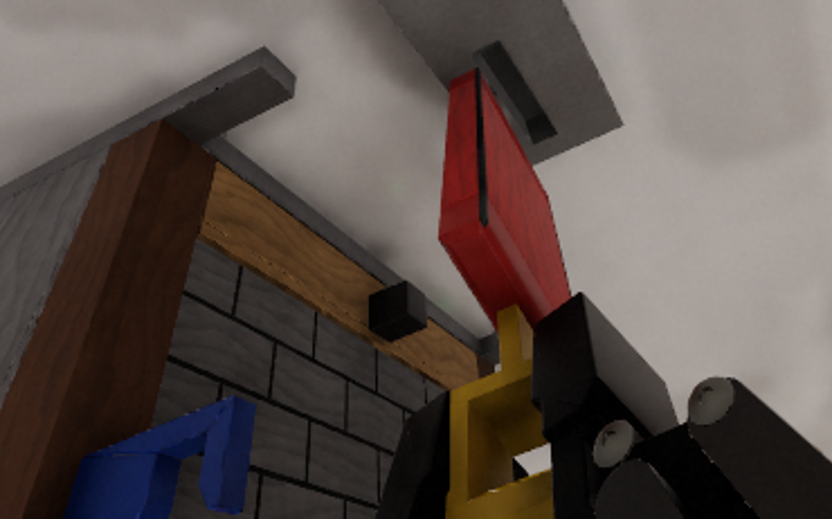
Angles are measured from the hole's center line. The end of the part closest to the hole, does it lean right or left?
It leans right.
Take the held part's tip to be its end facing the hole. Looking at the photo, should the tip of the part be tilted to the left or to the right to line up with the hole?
To the left.
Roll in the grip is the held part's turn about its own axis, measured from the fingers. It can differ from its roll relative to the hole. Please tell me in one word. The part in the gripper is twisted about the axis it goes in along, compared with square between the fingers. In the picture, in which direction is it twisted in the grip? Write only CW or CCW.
CW
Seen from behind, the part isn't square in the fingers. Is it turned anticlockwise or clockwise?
clockwise
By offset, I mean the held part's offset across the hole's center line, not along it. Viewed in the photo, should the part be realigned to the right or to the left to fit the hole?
Right
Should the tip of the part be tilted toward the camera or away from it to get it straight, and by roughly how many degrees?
Toward the camera, 22°
